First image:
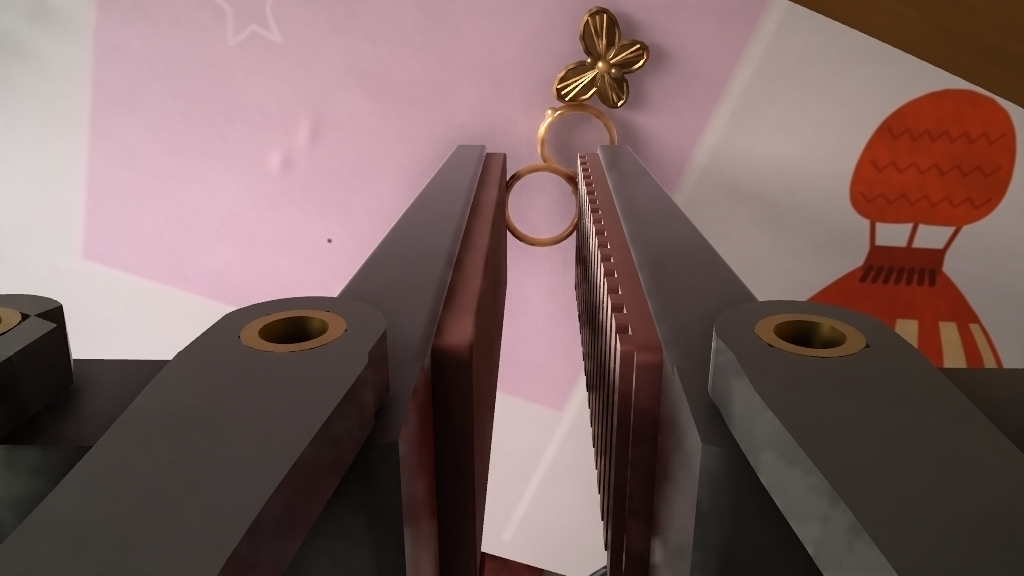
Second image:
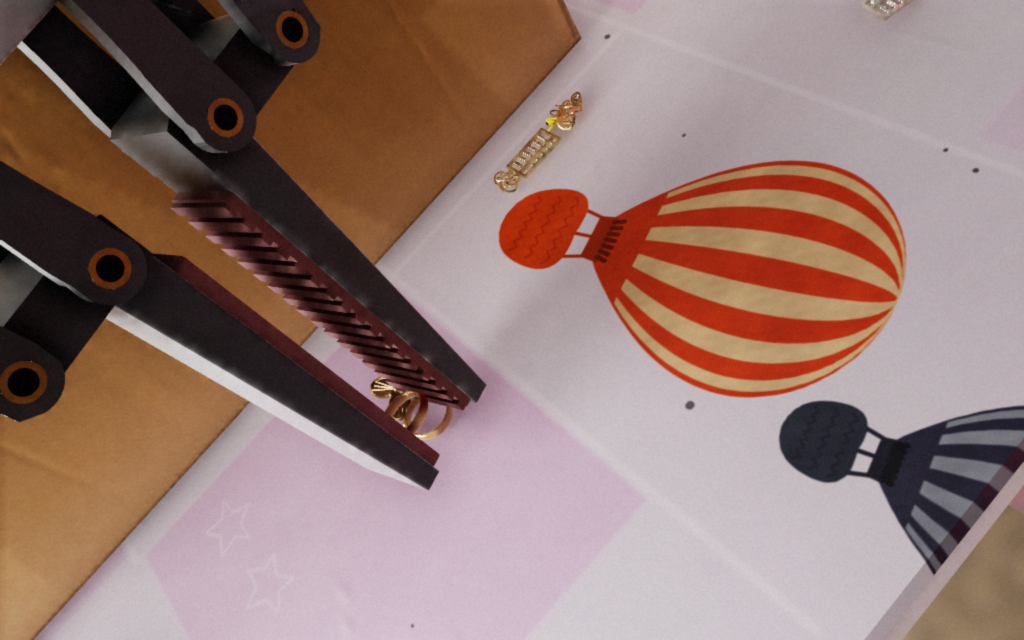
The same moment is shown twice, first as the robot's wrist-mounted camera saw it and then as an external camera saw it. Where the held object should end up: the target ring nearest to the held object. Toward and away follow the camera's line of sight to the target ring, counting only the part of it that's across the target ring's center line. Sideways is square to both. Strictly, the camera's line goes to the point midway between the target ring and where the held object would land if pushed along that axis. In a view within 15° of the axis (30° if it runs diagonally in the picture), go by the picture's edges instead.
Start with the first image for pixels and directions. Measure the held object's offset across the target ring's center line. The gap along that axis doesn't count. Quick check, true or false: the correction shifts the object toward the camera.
True
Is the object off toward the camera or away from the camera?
away from the camera
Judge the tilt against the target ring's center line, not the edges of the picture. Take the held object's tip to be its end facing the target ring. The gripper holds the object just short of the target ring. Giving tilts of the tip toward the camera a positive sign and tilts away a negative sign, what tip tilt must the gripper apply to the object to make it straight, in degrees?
+16°
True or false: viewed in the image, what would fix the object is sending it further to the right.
True
